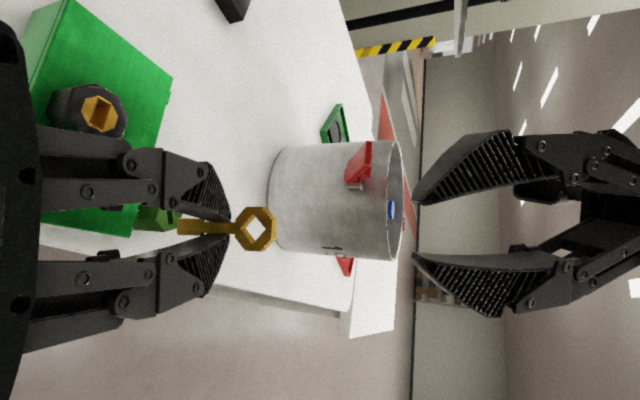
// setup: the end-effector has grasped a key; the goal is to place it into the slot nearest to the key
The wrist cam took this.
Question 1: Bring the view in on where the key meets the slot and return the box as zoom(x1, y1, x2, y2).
zoom(130, 170, 230, 270)
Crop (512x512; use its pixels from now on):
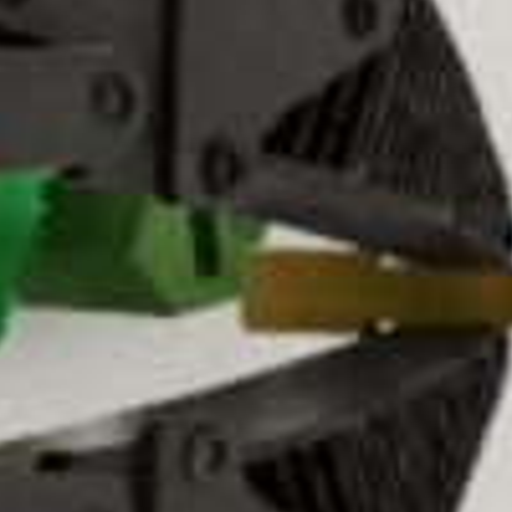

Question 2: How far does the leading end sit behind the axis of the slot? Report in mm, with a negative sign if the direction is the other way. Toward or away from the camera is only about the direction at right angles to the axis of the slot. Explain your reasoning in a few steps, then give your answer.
Leading end at (243, 289), slot at (204, 236)
Gap along the axis ≈ 10.9 mm
Pushed straight in, it lands at (182, 285)
Its miss has a component of 17.3 px toward the viewer
Scale that way ≈ 6.21 px/mm
Offset = 17.3 / 6.21 = 2.8 mm
Final answer: -2.8
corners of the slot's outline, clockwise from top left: (186, 196), (212, 191), (222, 274), (197, 281)
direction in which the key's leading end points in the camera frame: [-0.92, 0.01, 0.38]
